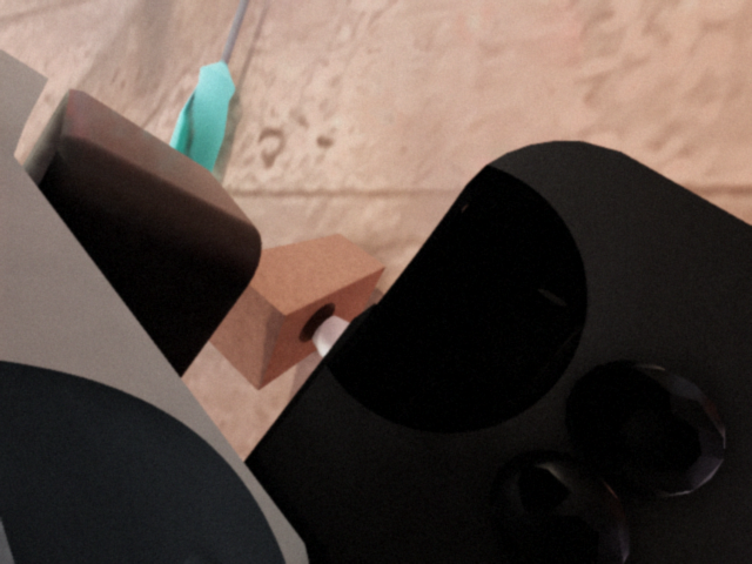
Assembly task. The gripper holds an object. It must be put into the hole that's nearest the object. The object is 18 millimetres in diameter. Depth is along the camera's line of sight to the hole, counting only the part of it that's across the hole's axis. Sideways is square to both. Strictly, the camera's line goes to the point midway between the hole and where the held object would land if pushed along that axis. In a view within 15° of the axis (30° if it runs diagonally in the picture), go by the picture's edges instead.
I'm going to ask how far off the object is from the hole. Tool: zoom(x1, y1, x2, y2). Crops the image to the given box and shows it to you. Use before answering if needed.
zoom(250, 270, 370, 390)
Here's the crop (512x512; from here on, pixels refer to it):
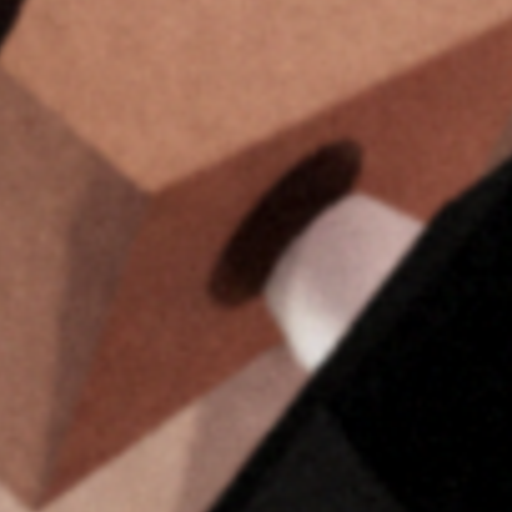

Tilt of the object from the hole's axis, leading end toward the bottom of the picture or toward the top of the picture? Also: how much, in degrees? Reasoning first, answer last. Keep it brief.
Leading end at [317, 248]
10 mm back along its center line: [389, 315]
If it were straight, that would be at [392, 312]
The difference has a component of 4.5 px toward the bottom of the picture
At about 10.63 px/mm, that's 4.5 / 10.63 = 0.4 mm
Its tail end leans asin(0.4 / 10) = 2° that way, so its leading end points toward the top of the picture
So: 2° up

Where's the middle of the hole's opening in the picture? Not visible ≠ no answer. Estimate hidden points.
[288, 224]

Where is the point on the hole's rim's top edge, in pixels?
[360, 142]

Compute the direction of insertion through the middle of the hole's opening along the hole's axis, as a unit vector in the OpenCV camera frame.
[-0.78, -0.57, 0.27]

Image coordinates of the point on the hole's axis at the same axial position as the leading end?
[318, 249]

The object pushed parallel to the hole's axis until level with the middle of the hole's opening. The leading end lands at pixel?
[288, 224]
